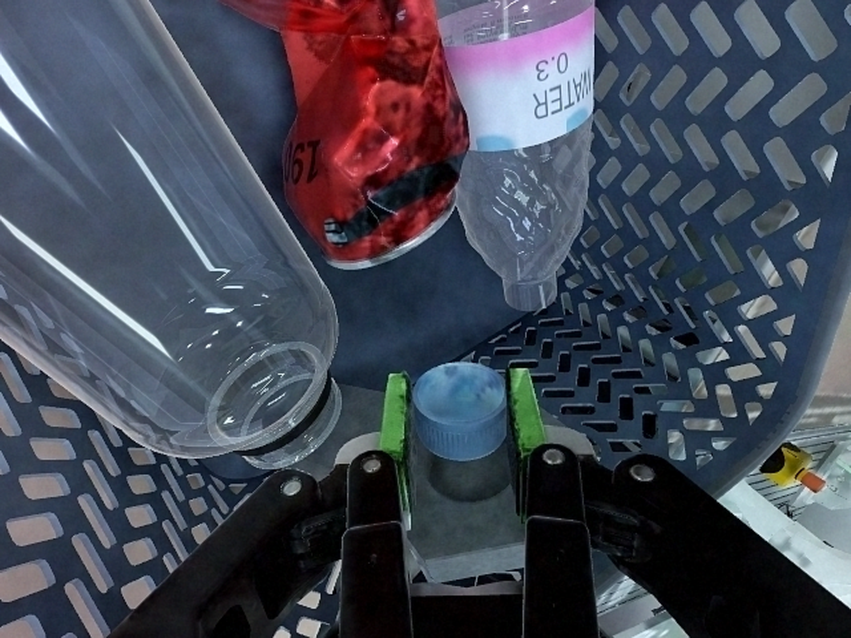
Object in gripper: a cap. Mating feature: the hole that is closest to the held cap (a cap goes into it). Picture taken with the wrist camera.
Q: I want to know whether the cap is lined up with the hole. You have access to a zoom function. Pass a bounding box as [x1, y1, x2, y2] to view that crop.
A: [380, 370, 570, 560]
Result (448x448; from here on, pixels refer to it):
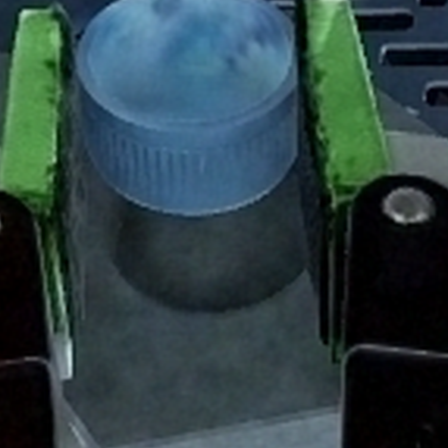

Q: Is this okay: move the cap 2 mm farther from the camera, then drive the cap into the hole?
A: Not yet. Tilt the cap's back end 10° left and 5° closer to the camera, pivoting on its leading end. Then make that move, and slide it straight in.

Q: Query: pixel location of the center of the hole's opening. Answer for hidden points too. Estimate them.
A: [213, 207]

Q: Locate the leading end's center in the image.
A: [192, 139]

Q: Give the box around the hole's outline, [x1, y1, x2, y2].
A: [103, 117, 329, 312]

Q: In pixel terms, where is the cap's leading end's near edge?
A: [216, 219]

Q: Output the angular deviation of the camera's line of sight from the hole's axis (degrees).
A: 36°

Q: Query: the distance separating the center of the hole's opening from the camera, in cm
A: 18.6 cm

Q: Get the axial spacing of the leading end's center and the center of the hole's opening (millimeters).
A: 20 mm

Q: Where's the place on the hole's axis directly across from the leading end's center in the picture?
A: [191, 125]

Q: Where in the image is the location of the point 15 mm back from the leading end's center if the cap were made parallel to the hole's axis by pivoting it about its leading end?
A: [173, 68]

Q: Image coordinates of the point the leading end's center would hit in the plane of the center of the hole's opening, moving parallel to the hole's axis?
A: [215, 221]
